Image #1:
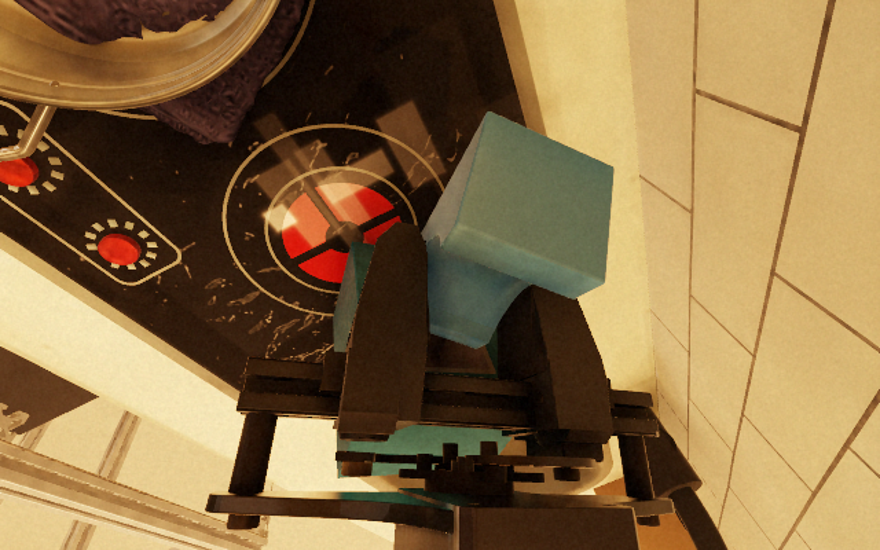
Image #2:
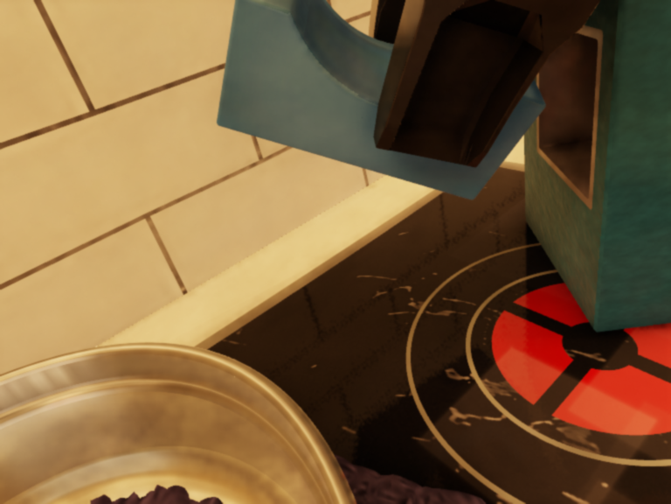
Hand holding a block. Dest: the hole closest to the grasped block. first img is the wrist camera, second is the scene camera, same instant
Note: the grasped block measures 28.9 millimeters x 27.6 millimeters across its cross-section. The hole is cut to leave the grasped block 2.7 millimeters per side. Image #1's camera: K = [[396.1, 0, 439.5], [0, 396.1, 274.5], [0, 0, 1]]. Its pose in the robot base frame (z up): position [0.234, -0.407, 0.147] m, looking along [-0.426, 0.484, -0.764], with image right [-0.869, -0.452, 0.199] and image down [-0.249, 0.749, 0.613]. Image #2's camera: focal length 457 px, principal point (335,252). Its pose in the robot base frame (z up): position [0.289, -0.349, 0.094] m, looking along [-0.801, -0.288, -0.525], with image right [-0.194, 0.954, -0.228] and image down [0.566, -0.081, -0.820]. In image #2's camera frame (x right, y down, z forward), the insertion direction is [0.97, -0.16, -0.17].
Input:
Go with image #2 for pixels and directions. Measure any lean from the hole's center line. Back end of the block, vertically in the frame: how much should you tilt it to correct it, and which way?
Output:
27°, down
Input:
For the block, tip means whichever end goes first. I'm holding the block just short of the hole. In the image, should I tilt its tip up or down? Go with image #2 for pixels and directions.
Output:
Up
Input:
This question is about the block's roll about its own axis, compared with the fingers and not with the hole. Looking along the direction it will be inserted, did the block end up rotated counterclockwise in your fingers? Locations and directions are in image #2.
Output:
No
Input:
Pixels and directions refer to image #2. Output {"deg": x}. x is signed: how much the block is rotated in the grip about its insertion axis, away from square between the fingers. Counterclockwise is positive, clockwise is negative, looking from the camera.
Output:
{"deg": -12}
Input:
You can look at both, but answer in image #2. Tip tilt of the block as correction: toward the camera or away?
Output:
As correction, the tip should be tilted 18° toward the camera.
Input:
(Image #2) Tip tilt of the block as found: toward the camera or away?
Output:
As found, the tip is tilted 18° away from the camera.
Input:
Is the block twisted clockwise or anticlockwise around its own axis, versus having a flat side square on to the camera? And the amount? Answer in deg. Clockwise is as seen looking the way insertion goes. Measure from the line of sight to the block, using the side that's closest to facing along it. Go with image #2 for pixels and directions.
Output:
clockwise, 27 degrees
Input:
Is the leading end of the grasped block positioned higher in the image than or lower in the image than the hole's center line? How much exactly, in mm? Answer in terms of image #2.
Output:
lower, 0.4 mm
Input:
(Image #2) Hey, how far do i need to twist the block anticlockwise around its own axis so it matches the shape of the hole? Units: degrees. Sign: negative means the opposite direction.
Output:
+18
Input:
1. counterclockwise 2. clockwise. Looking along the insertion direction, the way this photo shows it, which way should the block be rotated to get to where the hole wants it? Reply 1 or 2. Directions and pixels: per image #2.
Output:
1
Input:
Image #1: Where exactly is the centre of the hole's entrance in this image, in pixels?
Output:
(431,329)
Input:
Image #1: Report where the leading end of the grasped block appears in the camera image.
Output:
(445,295)
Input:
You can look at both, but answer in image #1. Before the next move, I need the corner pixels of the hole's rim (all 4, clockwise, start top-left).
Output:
(377,292), (463,302), (490,369), (388,365)
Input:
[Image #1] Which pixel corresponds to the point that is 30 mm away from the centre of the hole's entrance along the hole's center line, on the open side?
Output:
(461,259)
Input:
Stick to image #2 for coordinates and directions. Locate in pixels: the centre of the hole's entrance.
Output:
(562,105)
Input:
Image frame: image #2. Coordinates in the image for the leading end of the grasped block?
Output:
(495,120)
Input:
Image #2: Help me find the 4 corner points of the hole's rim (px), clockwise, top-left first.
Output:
(538,20), (598,39), (588,200), (538,147)
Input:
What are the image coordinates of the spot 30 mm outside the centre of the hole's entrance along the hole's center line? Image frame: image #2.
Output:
(432,131)
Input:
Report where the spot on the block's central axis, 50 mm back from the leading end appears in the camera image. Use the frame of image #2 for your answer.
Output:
(292,52)
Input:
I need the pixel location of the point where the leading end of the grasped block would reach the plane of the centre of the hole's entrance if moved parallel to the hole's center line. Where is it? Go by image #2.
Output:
(562,106)
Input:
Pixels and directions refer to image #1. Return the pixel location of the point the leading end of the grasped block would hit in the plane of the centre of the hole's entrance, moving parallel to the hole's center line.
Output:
(430,328)
